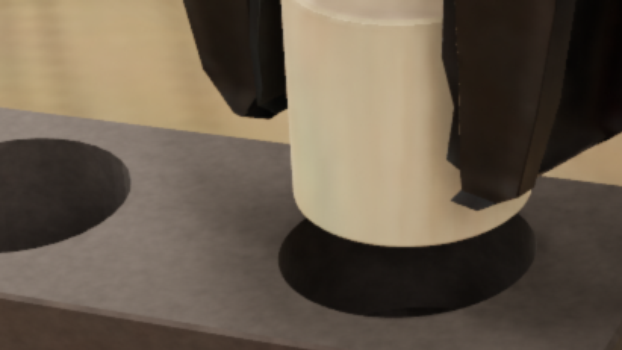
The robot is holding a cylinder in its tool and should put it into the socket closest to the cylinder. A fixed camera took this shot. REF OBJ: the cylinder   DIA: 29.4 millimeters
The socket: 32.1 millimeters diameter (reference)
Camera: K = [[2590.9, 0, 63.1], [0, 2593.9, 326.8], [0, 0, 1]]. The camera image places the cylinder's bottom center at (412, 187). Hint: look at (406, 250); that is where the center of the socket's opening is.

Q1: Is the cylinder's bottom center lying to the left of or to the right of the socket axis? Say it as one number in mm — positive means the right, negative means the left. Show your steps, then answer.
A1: Bottom at (412, 187), socket at (406, 250)
Gap along the axis ≈ 8.2 mm
Pushed straight in, it lands at (415, 244)
Its miss has a component of 9.9 px to the right
Scale that way ≈ 8.06 px/mm
Offset = 9.9 / 8.06 = 1.2 mm
=> 1.2
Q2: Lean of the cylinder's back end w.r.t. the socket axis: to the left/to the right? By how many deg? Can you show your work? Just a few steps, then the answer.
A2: Bottom at (412, 187)
20 mm back along its center line: (407, 42)
If it were straight, that would be at (402, 41)
The difference has a component of 4.2 px to the right
At about 8.44 px/mm, that's 4.2 / 8.44 = 0.5 mm
Its back end leans asin(0.5 / 20) = 1° that way, so its bottom points to the left
=> Right, 1 degree
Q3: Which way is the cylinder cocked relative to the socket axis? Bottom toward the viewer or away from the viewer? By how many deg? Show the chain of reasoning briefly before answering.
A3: If it were straight, the cylinder would be seen about 61° from end-on
It's seen about 60° from end-on
Its back end leans 61 - 60 = 1° toward the viewer, so its bottom points away from the viewer
=> Away, 1 degree
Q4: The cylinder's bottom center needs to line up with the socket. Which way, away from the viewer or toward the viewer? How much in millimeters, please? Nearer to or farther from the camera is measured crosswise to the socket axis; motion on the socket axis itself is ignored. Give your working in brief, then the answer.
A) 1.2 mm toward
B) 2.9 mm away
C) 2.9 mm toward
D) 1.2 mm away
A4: Bottom at (412, 187), socket at (406, 250)
Gap along the axis ≈ 8.2 mm
Pushed straight in, it lands at (415, 244)
Its miss has a component of 4.7 px away from the viewer
Scale that way ≈ 3.99 px/mm
Offset = 4.7 / 3.99 = 1.2 mm
=> A
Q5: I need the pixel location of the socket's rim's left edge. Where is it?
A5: (277, 258)
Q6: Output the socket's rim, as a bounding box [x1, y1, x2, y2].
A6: [278, 188, 535, 317]
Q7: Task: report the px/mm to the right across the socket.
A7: 8.1
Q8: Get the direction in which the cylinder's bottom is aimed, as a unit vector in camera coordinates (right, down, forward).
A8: [0.10, 0.84, 0.53]
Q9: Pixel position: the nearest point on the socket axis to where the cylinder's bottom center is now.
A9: (402, 192)
